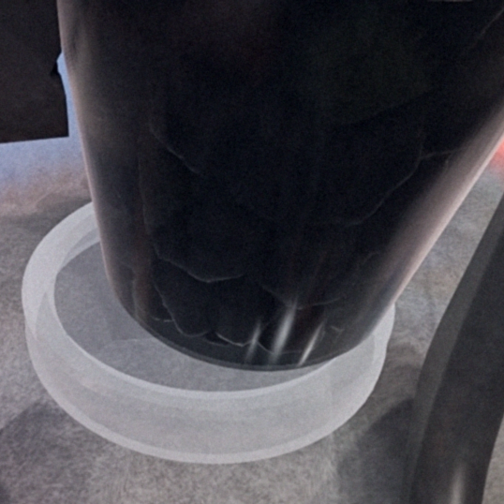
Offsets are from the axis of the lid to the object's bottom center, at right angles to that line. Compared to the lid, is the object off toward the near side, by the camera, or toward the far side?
Toward the near side, 2 mm.
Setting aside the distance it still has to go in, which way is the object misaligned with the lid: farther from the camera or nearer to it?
Nearer
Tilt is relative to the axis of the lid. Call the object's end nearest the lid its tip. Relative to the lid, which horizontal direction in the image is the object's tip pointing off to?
Left
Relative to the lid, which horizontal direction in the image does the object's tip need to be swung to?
Right
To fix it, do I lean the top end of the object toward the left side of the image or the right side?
Left side
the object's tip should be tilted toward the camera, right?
yes
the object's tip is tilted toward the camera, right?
no
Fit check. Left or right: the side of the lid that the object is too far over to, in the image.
Right
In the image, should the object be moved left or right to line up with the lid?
Left
